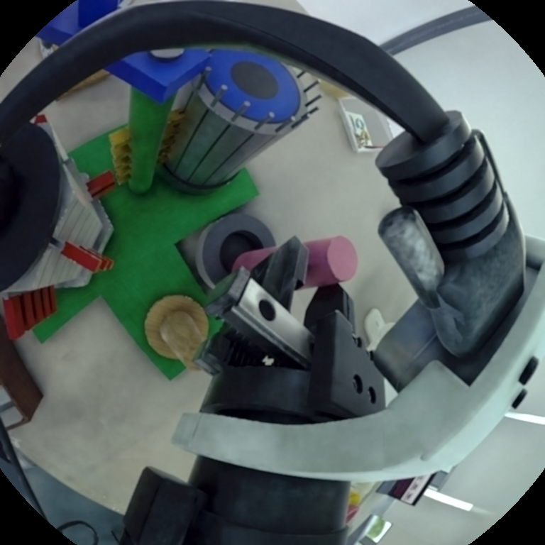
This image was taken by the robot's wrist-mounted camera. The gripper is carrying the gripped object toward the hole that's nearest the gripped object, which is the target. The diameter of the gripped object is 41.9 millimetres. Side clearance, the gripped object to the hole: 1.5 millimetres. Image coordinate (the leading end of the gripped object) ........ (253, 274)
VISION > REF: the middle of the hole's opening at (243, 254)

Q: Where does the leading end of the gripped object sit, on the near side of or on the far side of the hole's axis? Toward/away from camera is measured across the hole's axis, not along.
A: far side

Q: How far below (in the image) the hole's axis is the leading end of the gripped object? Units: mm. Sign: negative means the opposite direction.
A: 17.8

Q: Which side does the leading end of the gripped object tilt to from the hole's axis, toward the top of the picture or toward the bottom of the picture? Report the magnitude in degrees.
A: down, 7 degrees

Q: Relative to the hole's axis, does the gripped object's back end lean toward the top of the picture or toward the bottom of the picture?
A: up
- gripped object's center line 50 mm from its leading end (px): (285, 269)
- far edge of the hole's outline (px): (264, 255)
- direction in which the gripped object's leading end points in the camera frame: [-0.52, 0.09, 0.85]
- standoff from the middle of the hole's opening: 7.2 mm
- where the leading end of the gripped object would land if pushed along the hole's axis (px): (249, 274)
